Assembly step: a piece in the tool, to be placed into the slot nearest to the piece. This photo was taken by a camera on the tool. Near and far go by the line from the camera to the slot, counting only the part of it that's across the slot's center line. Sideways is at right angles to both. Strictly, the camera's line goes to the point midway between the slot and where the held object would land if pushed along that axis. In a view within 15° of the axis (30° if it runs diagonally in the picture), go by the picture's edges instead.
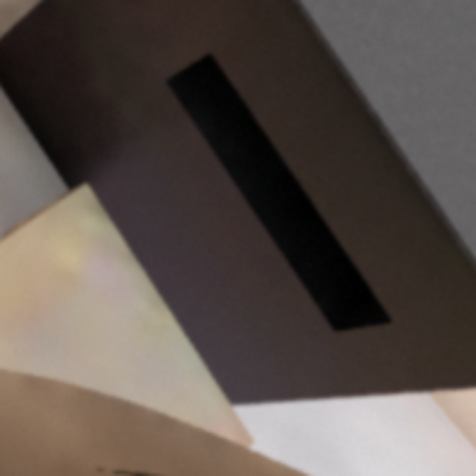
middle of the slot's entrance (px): (274, 196)
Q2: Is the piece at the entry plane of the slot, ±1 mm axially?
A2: no
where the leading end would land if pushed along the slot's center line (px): (287, 210)
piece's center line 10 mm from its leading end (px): (110, 350)
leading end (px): (152, 317)
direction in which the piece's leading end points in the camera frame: [0.74, -0.46, 0.50]
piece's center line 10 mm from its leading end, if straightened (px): (108, 352)
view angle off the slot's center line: 57°
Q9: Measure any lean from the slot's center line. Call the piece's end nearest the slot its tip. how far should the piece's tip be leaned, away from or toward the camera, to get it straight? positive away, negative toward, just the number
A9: -5°
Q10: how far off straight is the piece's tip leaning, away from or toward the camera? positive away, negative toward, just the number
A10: +5°
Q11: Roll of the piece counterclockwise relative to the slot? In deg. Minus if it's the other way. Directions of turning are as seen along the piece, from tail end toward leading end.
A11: 0
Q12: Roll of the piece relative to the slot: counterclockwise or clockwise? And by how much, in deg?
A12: 0°
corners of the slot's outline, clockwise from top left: (165, 80), (210, 52), (393, 322), (334, 331)
